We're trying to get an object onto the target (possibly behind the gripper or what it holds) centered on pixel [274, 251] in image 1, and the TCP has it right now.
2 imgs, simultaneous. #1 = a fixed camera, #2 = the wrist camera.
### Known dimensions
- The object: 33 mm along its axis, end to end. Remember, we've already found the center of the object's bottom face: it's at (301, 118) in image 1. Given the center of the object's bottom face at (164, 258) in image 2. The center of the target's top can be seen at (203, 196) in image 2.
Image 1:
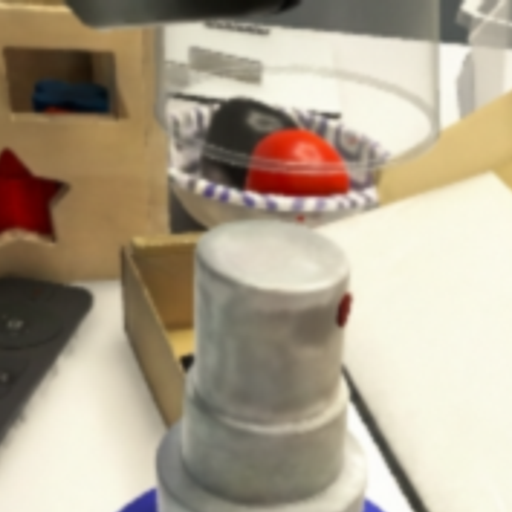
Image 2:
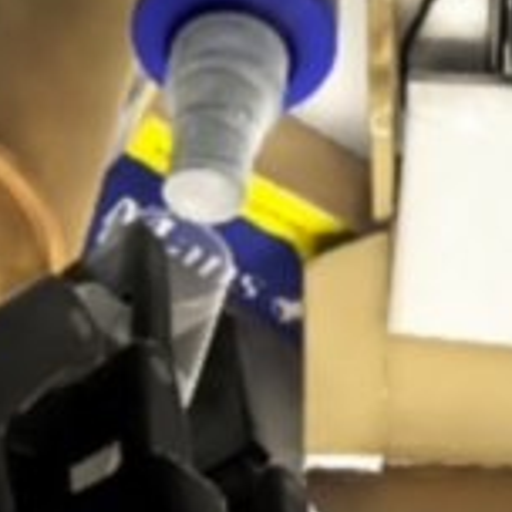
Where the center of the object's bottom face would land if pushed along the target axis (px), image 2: (178, 196)
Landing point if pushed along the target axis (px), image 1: (291, 274)
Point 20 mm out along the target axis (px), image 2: (188, 270)
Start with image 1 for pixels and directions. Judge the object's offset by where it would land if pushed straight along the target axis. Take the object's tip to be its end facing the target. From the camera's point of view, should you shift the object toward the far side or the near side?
The far side
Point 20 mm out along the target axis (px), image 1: (284, 69)
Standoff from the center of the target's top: 17 mm
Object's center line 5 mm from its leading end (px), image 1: (301, 65)
